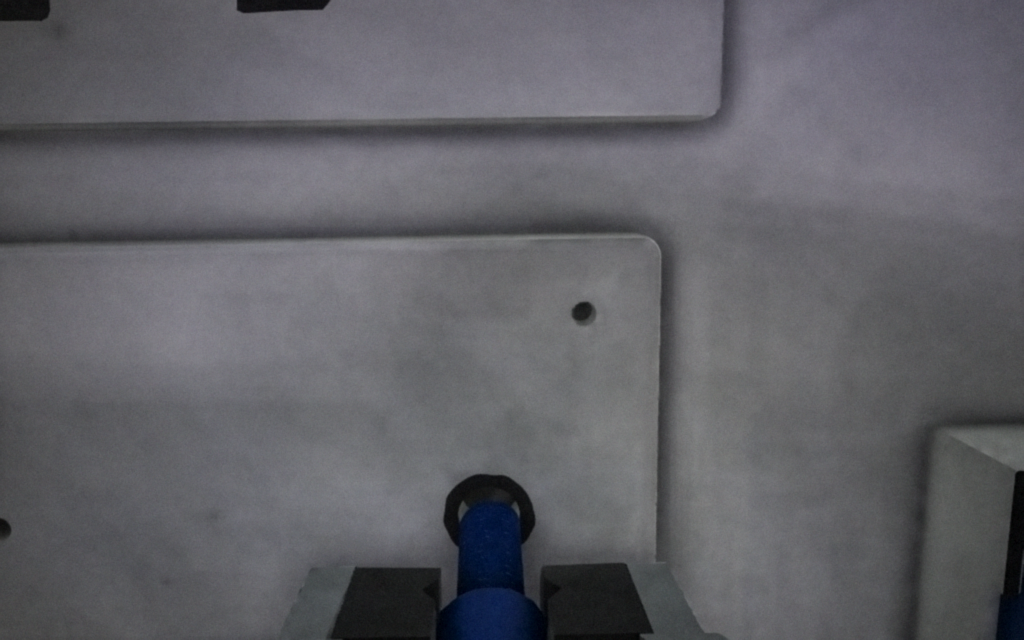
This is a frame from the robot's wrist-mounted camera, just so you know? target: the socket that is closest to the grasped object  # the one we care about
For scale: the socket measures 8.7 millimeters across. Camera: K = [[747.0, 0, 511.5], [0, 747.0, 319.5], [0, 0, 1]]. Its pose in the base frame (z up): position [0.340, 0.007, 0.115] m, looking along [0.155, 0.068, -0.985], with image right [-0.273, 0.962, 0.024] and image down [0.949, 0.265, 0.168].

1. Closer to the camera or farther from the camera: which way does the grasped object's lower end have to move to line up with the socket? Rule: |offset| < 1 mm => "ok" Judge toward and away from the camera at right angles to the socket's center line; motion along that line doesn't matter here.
ok
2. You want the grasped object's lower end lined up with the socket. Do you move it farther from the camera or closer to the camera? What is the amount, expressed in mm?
0.5 mm farther
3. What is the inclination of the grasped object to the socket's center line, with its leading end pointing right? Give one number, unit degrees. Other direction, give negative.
-1
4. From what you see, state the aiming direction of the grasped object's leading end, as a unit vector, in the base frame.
[-0.19, -0.07, -0.98]
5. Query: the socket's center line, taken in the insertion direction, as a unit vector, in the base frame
[0.00, 0.00, -1.00]
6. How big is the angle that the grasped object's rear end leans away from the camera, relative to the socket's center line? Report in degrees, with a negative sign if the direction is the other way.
11
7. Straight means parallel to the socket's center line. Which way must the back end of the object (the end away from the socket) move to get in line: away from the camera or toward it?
Toward it
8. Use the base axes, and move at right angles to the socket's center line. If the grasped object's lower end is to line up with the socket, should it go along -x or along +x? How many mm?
0.5 mm +x
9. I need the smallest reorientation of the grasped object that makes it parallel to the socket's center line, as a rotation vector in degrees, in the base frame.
[4, -11, 0]
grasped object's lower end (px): (489, 523)
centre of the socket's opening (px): (488, 516)
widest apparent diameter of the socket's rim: 62 px
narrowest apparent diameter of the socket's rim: 58 px
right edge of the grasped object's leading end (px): (520, 523)
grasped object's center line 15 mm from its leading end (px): (490, 600)
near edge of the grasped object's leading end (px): (490, 497)
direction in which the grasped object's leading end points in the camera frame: [-0.04, -0.36, 0.93]
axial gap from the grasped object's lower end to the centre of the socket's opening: 3.3 mm
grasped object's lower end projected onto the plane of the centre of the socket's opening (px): (490, 513)
